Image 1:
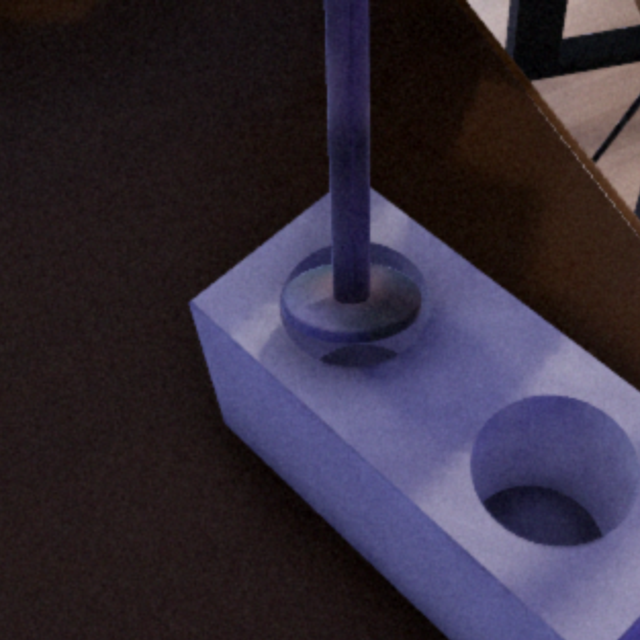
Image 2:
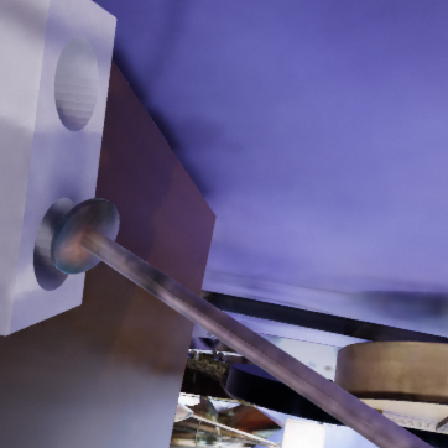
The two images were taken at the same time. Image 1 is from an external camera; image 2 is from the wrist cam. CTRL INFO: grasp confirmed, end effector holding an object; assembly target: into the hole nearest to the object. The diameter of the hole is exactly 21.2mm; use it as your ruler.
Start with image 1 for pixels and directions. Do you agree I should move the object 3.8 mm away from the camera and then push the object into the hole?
Not yet. Swing the object's tail end 3° left and 25° towards the camera, pivoting on its leading end. Then make that move, and guide it straight in.
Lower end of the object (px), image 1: (351, 307)
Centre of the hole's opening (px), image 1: (354, 302)
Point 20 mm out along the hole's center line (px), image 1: (347, 212)
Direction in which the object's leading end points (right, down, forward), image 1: [0.04, 0.83, 0.56]
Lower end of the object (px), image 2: (83, 234)
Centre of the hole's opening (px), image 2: (58, 244)
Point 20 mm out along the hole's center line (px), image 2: (141, 257)
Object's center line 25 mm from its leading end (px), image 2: (161, 286)
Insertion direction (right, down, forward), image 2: [-0.98, -0.13, 0.16]
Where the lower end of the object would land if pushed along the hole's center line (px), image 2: (65, 231)
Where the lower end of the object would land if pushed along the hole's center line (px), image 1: (353, 325)
